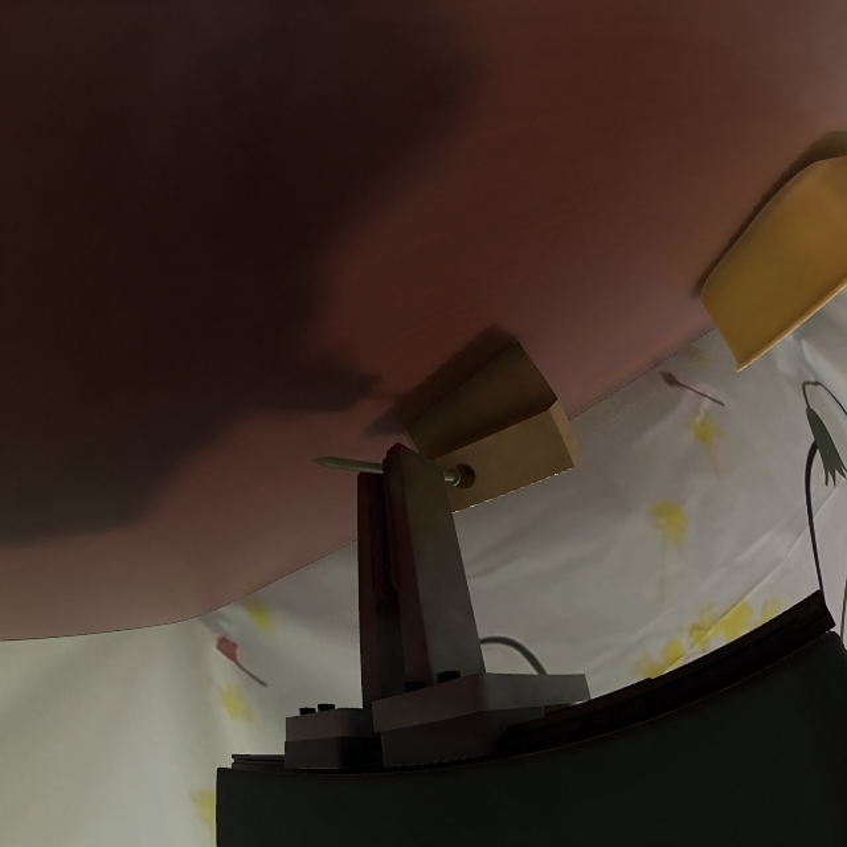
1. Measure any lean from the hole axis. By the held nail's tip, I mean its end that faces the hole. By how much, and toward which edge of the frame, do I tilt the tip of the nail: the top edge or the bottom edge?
18° toward the top edge

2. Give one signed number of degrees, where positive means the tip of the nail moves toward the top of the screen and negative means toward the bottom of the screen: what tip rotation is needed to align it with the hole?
18

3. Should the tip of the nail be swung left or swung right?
It should be swung left.

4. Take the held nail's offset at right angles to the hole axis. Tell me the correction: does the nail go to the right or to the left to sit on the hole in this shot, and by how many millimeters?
To the right, 3 millimeters

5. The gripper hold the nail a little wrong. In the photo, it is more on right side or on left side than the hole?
Left side

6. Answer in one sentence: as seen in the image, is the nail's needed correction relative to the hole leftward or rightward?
Its needed correction is rightward.
